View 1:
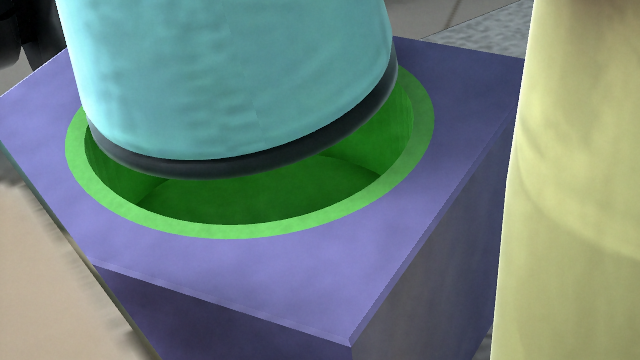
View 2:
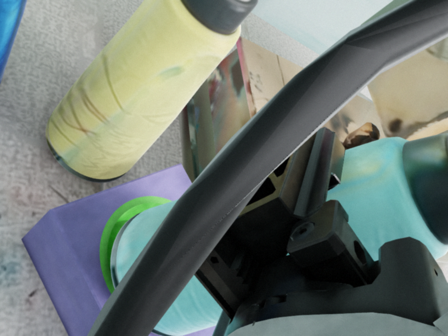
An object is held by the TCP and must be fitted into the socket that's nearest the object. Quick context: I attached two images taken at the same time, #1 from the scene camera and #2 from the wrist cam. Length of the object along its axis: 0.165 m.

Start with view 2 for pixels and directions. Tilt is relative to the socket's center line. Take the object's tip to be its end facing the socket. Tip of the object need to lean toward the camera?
No
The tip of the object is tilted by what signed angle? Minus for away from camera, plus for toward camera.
+3°
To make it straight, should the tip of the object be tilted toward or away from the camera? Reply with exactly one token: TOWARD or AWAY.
AWAY
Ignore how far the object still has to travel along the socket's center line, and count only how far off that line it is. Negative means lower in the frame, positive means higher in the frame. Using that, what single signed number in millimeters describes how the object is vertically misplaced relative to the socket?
-5.0 mm
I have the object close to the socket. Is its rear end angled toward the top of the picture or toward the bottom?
Bottom
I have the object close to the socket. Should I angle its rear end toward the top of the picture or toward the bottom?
Top
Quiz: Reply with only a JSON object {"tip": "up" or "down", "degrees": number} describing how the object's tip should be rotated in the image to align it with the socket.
{"tip": "down", "degrees": 6}
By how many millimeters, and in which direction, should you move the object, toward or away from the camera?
5.7 mm away from the camera
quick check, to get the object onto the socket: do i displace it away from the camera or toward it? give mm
away from the camera, 5.7 mm
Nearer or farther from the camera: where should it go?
farther
